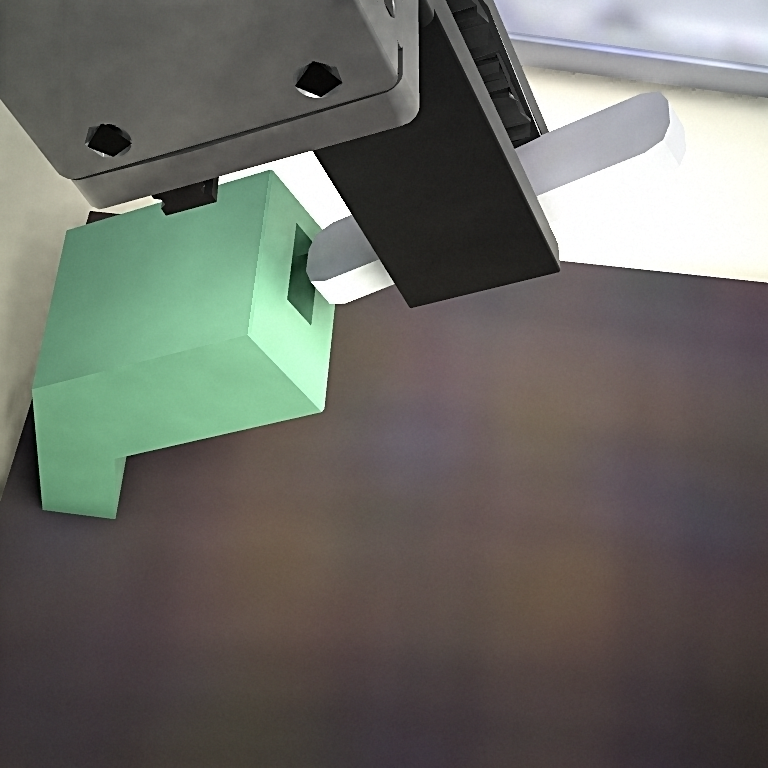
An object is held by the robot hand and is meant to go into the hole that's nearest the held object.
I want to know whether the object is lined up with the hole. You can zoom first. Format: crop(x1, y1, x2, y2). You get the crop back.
crop(190, 90, 570, 470)
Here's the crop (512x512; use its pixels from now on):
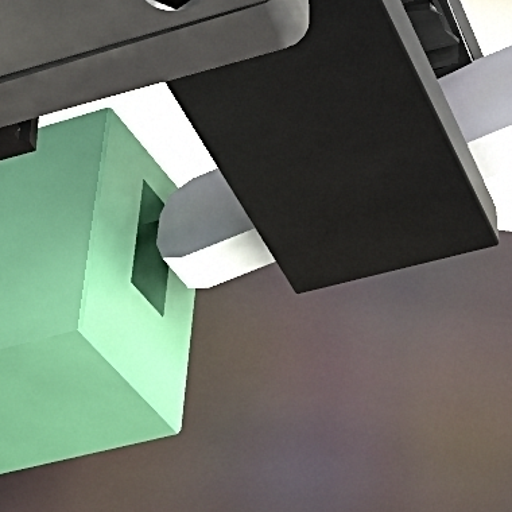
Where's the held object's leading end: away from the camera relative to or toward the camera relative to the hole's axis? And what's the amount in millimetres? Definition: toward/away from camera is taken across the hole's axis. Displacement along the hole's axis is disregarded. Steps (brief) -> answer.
Leading end at [171, 244], hole at [153, 248]
Gap along the axis ≈ 2.7 mm
Pushed straight in, it lands at [154, 248]
Its miss has a component of 1.4 px away from the camera
Scale that way ≈ 3.1 px/mm
Offset = 1.4 / 3.1 = 0.5 mm
Answer: away, 0.5 mm
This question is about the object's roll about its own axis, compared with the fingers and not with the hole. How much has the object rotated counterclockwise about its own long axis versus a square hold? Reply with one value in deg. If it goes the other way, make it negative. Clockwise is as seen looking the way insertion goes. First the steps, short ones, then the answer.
Across its leading end, its midline runs from [158, 229] to [184, 259]
Square in the fingers, that would run from [158, 230] to [184, 257]
So it's rolled about 6° clockwise
Answer: -6
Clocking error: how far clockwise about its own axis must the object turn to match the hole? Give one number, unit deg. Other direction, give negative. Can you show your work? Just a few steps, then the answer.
Across its leading end, its midline runs from [158, 229] to [184, 259]
Matched to the hole, that would run from [158, 231] to [184, 257]
So it's rolled about 7° clockwise
Answer: -7
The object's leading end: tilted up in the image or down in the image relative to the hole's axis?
down
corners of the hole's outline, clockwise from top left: [143, 178], [174, 215], [163, 317], [130, 282]
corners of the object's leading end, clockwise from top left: [162, 197], [187, 227], [180, 291], [154, 261]
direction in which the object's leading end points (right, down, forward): [-0.85, 0.31, 0.42]
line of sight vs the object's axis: 64°
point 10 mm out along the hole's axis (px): [214, 231]
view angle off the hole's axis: 64°
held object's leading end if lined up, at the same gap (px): [169, 243]
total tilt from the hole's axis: 6°
